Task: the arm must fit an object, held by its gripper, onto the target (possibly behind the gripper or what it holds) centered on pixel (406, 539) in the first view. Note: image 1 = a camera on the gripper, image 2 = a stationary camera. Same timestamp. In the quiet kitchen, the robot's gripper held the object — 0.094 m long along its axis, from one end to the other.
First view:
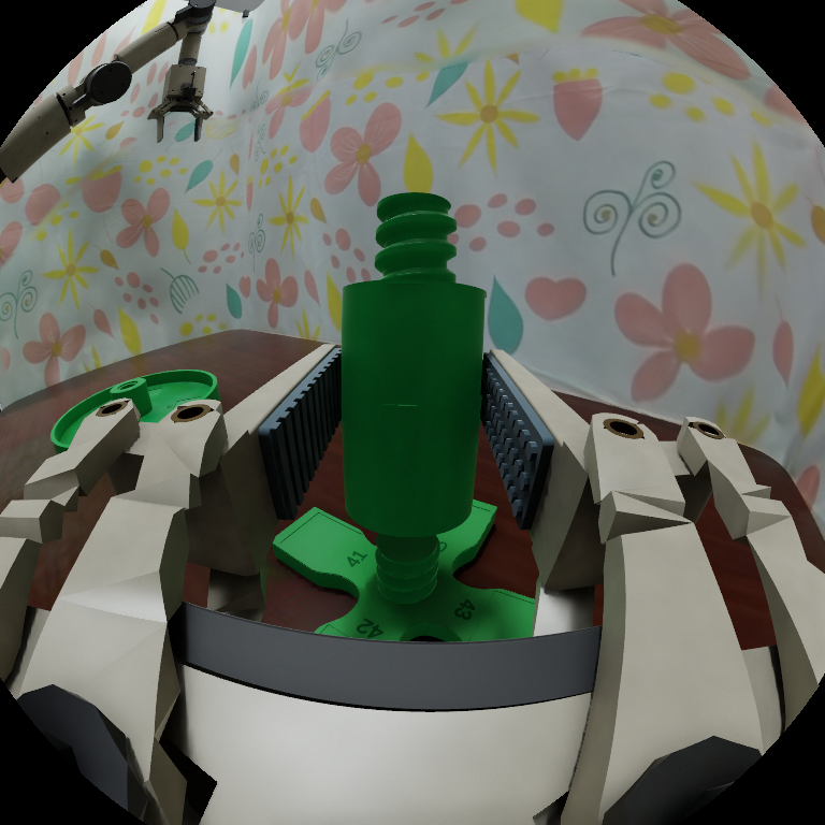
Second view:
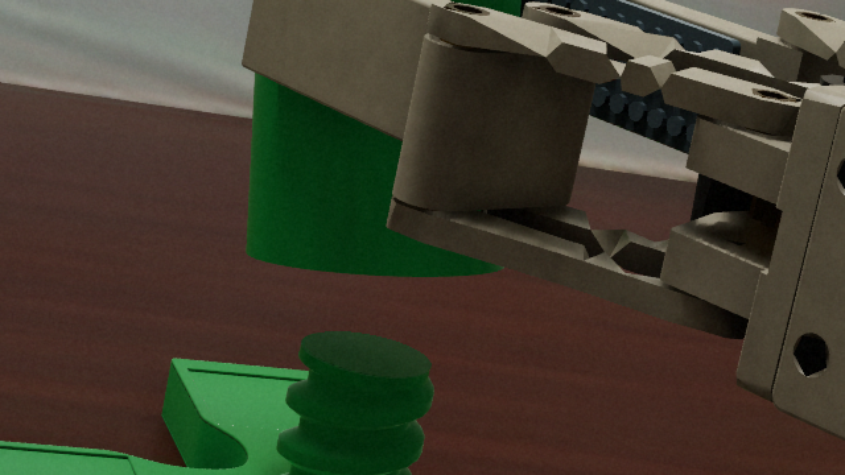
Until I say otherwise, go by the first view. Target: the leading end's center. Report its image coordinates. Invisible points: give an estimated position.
(408, 502)
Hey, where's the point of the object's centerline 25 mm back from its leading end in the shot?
(410, 430)
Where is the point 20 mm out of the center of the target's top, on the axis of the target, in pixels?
(406, 496)
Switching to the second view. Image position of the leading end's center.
(375, 258)
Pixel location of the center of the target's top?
(366, 353)
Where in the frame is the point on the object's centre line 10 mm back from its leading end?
(379, 196)
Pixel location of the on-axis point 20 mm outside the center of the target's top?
(389, 237)
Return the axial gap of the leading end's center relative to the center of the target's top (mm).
15.5
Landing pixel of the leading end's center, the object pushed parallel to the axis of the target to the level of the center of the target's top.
(357, 347)
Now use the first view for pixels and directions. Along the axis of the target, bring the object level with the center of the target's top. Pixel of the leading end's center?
(408, 534)
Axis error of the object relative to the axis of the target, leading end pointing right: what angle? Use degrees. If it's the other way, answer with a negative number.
-1
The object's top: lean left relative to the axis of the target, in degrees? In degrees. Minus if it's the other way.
-1
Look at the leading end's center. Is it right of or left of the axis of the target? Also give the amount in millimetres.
0.6 mm right
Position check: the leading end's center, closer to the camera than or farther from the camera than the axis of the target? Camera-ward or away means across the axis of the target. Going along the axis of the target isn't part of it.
Farther
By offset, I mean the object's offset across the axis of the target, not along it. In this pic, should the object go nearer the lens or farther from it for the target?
Nearer
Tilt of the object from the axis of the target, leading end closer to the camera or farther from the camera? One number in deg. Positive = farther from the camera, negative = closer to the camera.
-12
